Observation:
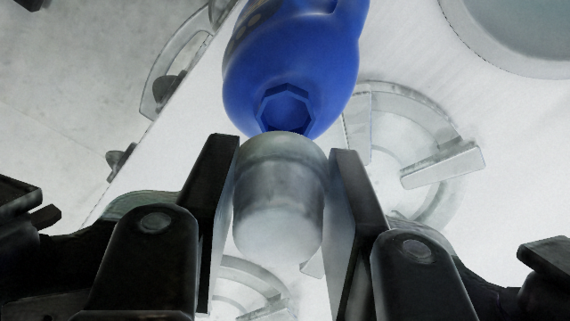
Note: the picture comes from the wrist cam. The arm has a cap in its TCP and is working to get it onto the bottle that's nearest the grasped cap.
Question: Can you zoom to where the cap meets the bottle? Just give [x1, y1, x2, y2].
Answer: [120, 41, 400, 321]
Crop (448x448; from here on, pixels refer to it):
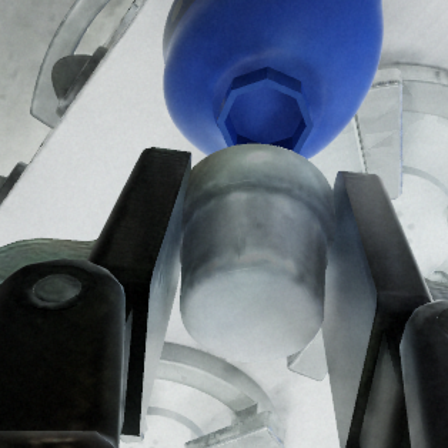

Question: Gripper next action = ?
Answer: Swing the cap's back end 5° toward the camera, pivoting on its leading end. Shift the cap 4 mm away from the camera. Then push it straight on.
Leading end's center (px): (256, 207)
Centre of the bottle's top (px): (265, 124)
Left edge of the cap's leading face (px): (177, 203)
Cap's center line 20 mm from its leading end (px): (252, 298)
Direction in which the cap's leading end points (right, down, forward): [0.01, -0.59, 0.81]
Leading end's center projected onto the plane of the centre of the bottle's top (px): (262, 107)
